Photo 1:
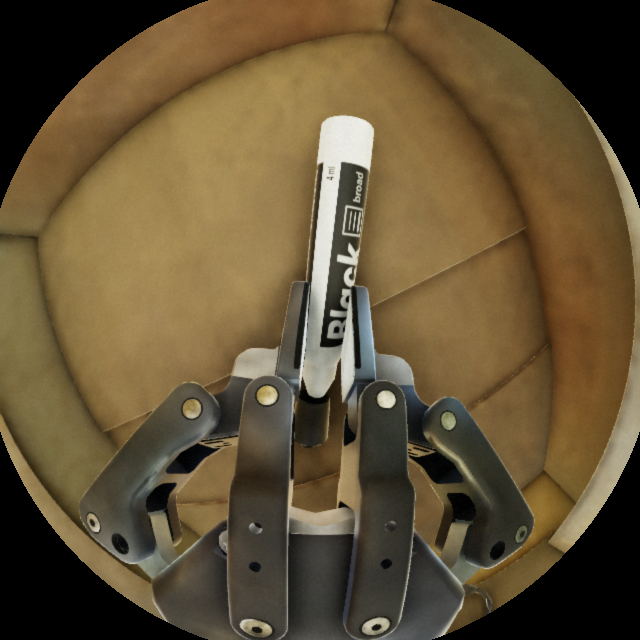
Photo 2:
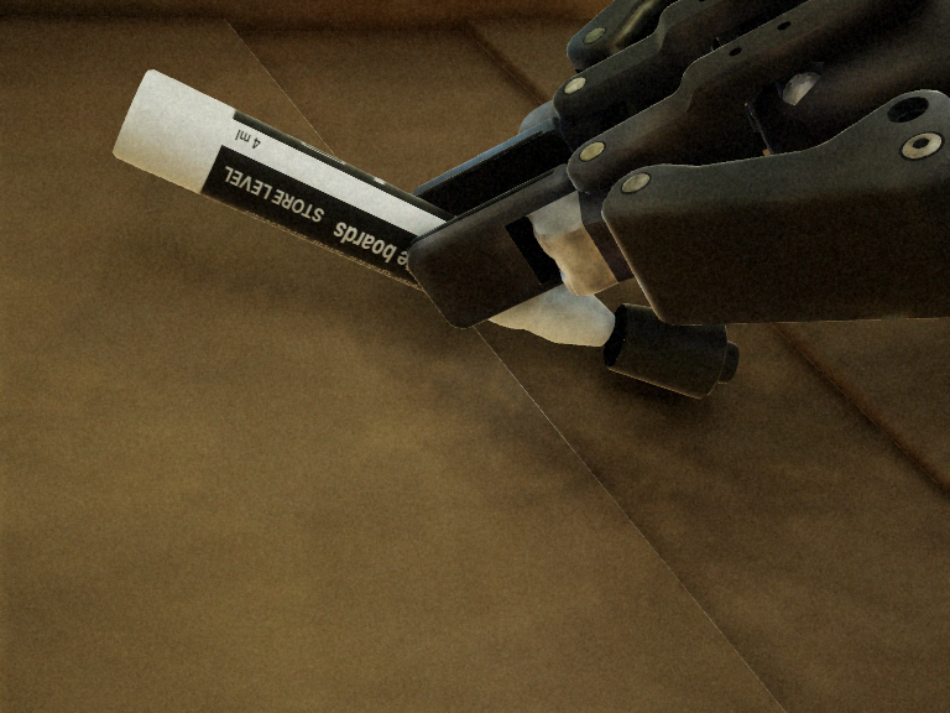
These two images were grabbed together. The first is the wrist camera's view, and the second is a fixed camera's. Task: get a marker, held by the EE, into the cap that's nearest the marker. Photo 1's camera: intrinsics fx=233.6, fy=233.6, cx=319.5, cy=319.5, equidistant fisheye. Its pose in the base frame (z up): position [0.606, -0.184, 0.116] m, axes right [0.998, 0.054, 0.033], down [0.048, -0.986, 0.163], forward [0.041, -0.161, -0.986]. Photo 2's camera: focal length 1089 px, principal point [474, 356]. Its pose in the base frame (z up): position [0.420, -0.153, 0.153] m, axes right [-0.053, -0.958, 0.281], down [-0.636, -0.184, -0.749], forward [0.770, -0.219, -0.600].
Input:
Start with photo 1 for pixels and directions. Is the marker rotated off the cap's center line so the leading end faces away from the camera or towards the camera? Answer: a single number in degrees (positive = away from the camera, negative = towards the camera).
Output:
+14

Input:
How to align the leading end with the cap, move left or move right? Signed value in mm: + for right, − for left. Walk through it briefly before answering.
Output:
Leading end at [316, 392], cap at [313, 396]
Gap along the axis ≈ 2.7 mm
Pushed straight in, it lands at [315, 397]
Its miss has a component of 1.9 px right
Scale that way ≈ 2.16 px/mm
Offset = 1.9 / 2.16 = 0.9 mm
So: -0.9
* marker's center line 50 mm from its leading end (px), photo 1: [329, 284]
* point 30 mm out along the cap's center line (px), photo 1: [321, 334]
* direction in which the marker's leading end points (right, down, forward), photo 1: [-0.10, 0.92, 0.38]
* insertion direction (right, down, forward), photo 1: [-0.12, 0.98, 0.15]
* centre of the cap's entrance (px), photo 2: [616, 336]
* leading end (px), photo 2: [605, 330]
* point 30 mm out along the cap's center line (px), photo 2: [488, 305]
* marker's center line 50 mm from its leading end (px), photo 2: [406, 238]
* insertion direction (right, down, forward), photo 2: [0.96, 0.22, 0.16]
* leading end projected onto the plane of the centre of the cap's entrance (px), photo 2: [616, 332]
